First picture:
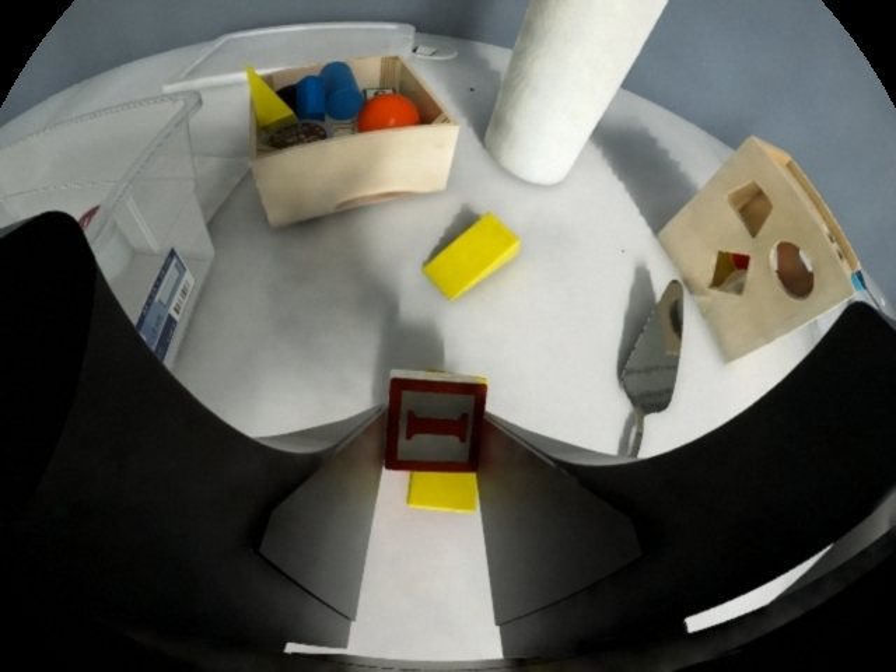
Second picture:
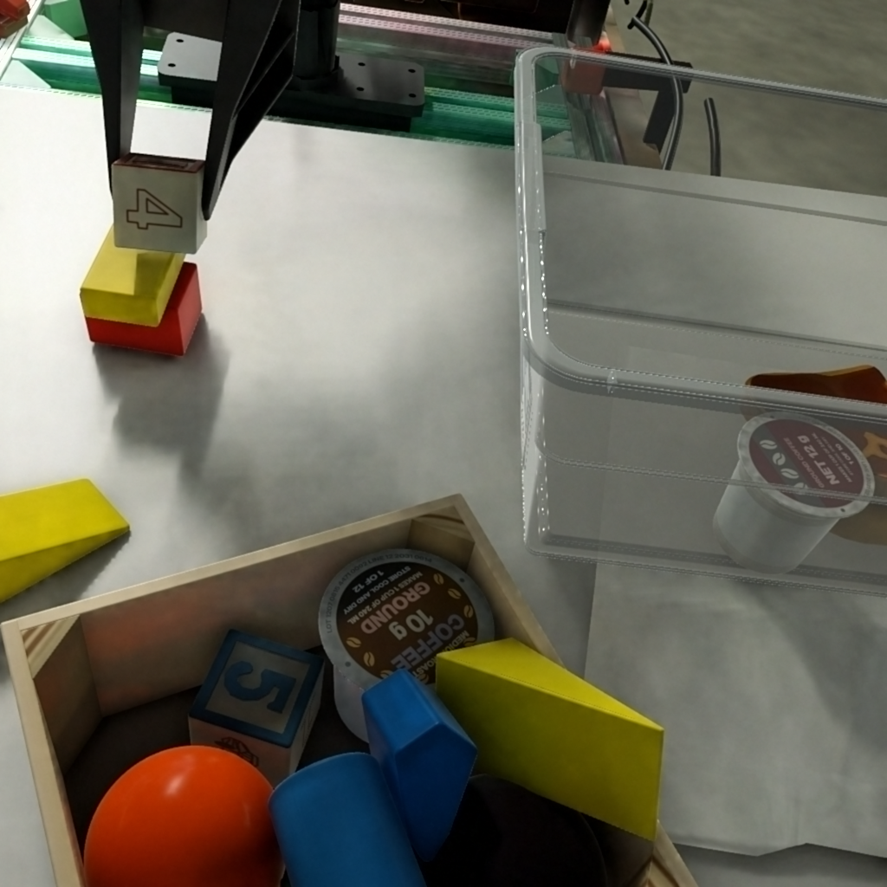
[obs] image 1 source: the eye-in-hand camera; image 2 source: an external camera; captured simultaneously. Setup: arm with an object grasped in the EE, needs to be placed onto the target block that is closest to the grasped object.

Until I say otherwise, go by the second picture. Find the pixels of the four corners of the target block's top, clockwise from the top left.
(123,199), (192,209), (156,298), (78,286)
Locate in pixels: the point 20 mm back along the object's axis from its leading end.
(162,189)
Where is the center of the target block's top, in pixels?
(138,246)
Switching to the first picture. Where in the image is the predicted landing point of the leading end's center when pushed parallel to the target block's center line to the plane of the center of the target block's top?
(423,414)
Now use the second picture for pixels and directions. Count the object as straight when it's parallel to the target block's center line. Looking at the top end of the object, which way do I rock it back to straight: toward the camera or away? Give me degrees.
Toward the camera, 22°
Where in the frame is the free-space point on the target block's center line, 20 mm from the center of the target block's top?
(134,203)
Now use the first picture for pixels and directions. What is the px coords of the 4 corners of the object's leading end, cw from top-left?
(390,368), (467,374), (460,446), (385,442)
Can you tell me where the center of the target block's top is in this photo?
(449,440)
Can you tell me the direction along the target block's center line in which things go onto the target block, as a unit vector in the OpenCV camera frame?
[-0.18, 0.38, 0.91]
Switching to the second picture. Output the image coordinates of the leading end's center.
(162,242)
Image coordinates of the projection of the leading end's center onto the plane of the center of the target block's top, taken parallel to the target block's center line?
(164,265)
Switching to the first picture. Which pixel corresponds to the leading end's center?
(426,409)
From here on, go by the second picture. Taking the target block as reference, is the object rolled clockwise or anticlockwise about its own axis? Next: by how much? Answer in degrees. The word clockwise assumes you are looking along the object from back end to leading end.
anticlockwise, 5°
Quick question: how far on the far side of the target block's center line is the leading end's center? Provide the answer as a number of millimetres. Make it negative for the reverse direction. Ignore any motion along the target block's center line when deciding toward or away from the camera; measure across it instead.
-13
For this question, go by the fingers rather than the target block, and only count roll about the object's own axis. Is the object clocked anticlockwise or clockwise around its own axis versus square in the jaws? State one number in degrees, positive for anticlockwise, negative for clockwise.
-1
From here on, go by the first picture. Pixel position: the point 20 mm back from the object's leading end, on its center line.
(431,421)
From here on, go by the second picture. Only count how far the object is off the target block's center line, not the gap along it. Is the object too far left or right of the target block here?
right
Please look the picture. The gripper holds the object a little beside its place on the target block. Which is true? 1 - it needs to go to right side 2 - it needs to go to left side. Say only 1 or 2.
2
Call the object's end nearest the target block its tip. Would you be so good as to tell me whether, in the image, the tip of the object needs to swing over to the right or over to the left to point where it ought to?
It needs to swing 5° over to the right.
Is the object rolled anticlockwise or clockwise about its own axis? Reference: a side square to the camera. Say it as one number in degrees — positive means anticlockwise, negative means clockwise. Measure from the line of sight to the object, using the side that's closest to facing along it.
-10
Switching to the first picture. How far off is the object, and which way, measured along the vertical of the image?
11 mm toward the top
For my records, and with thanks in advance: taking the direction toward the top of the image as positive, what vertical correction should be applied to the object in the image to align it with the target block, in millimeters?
-11 mm
